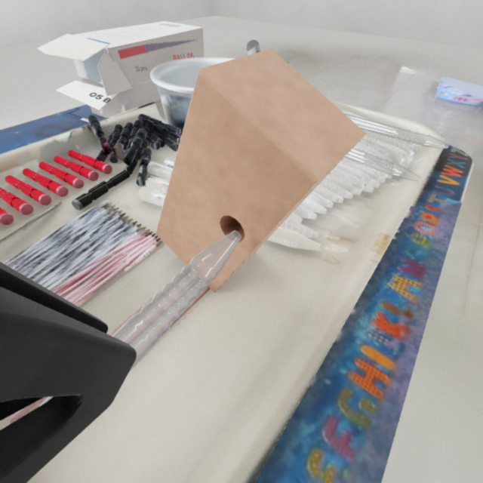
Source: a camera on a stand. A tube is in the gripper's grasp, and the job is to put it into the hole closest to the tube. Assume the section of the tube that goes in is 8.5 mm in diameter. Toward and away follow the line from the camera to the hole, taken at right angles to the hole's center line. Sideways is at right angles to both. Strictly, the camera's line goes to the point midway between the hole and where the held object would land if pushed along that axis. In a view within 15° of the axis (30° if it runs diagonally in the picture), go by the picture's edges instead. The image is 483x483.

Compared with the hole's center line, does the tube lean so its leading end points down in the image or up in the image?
up
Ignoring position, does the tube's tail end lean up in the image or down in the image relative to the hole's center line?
down
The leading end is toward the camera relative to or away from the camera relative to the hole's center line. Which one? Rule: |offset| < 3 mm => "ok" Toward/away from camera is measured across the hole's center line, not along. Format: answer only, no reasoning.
toward
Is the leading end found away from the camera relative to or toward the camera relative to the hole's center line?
toward
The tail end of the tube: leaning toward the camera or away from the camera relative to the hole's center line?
away
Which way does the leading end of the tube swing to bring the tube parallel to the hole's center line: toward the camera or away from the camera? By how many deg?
away, 4°
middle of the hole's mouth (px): (231, 229)
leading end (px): (237, 234)
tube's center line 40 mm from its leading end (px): (151, 322)
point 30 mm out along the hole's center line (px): (173, 278)
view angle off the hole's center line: 54°
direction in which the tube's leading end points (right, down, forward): [0.58, -0.62, 0.53]
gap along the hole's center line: 0.48 cm
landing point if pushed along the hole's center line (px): (245, 227)
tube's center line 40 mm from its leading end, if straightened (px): (146, 314)
